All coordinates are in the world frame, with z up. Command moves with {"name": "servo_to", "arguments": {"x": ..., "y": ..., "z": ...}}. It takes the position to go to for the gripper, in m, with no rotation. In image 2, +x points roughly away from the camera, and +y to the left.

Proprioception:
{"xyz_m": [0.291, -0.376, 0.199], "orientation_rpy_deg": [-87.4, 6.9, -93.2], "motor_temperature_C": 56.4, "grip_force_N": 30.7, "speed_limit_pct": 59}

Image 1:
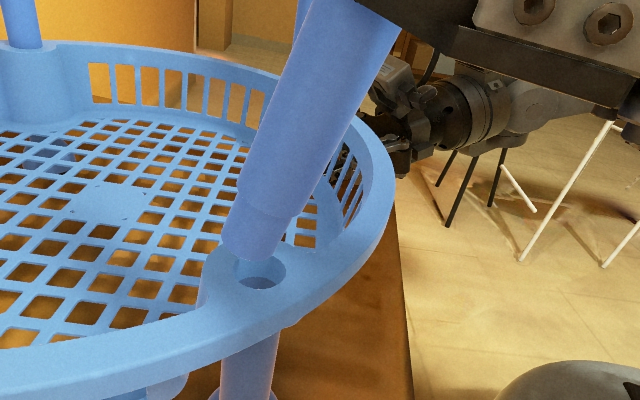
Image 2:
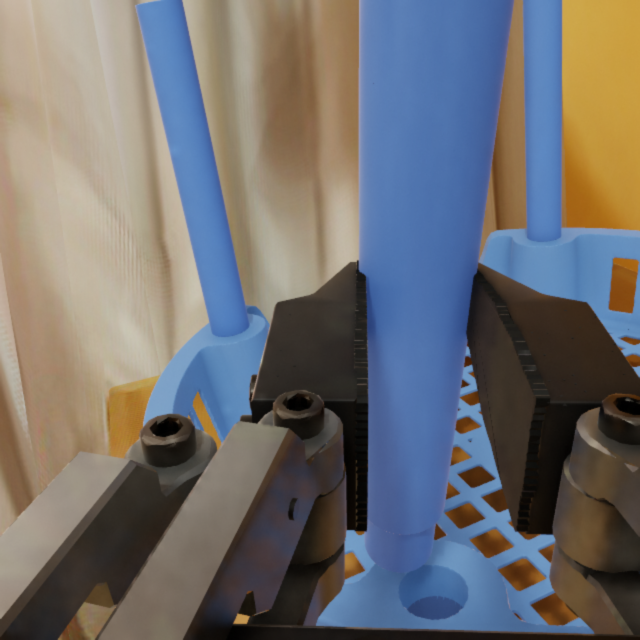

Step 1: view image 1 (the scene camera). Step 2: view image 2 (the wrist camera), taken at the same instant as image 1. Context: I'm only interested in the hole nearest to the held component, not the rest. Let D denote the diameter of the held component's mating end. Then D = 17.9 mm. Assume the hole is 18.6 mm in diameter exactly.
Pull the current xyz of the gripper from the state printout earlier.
[0.291, -0.376, 0.199]

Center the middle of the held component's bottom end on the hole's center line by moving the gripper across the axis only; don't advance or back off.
{"name": "servo_to", "arguments": {"x": 0.290, "y": -0.384, "z": 0.199}}
